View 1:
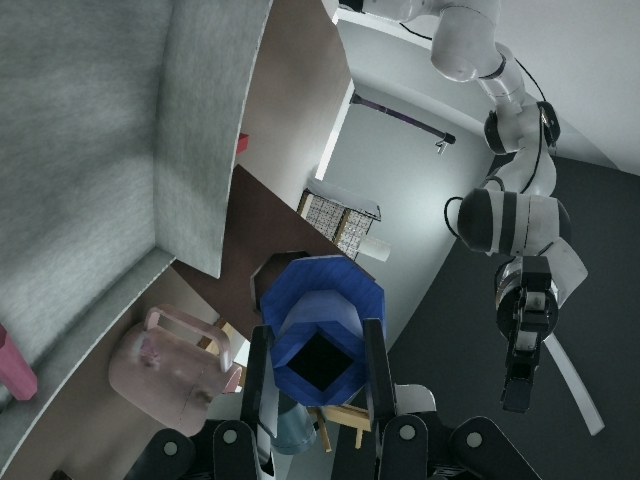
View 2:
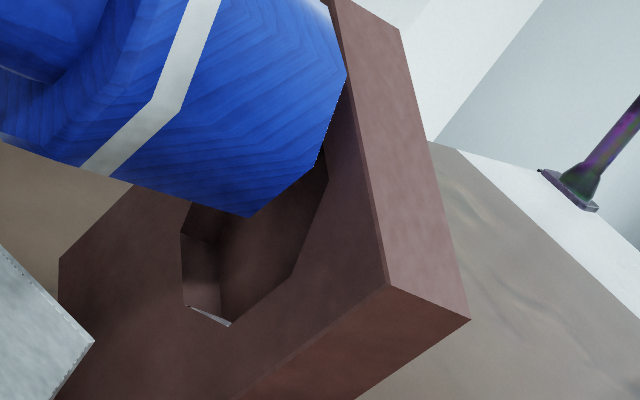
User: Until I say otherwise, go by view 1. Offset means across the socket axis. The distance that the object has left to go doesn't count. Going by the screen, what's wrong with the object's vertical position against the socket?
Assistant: It's low

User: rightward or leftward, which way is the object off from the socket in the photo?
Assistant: rightward

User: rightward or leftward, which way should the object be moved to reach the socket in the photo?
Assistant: leftward

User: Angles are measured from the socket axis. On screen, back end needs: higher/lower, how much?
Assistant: Higher, 6.4°

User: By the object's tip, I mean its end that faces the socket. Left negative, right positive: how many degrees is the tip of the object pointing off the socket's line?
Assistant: 1.6°
